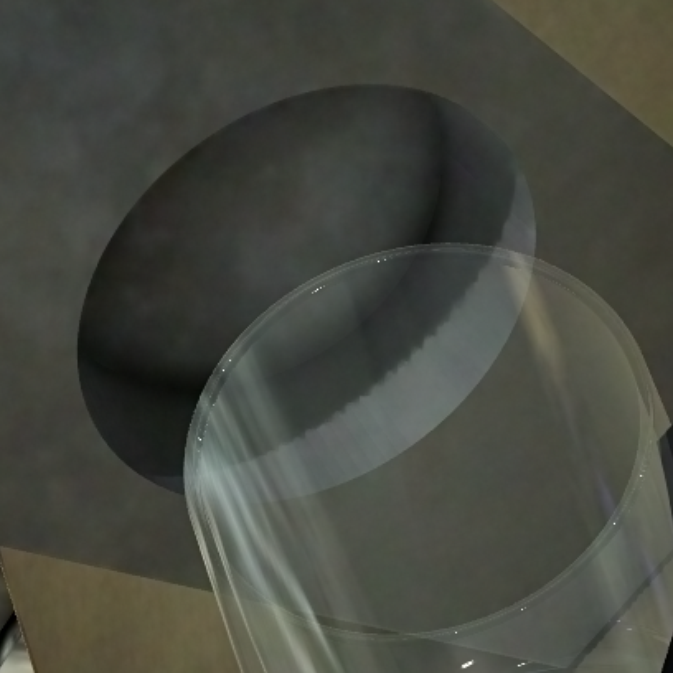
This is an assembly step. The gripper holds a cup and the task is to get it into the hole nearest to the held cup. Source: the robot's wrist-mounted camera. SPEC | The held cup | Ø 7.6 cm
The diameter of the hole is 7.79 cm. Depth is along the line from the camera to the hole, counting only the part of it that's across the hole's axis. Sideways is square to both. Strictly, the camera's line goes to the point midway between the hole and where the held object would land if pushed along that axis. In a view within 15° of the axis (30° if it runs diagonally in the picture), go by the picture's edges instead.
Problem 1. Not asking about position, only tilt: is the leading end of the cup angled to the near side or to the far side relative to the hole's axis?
far side
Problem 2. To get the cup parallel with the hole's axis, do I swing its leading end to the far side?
no
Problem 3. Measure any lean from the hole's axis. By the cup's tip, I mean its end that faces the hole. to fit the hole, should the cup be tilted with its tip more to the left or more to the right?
left
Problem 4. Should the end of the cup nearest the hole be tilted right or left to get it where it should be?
left
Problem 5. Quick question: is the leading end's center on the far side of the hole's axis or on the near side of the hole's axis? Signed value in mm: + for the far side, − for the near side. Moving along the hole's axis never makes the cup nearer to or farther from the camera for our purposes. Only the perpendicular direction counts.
22.3
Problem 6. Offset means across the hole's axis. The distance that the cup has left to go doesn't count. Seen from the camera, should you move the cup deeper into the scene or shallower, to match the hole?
Shallower
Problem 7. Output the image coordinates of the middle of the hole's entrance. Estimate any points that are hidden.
(324, 314)
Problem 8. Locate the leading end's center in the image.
(424, 459)
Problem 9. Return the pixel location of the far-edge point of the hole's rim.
(416, 441)
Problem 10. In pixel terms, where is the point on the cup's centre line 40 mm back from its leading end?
(490, 636)
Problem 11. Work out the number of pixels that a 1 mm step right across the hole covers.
6.3
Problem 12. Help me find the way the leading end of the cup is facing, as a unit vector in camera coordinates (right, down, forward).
[-0.16, -0.43, 0.89]
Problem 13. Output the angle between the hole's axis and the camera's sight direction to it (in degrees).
43 degrees
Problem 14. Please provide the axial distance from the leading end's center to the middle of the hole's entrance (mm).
17.4 mm
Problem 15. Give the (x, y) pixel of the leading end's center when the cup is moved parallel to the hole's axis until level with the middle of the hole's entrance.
(377, 393)
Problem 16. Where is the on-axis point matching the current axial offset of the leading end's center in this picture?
(371, 379)
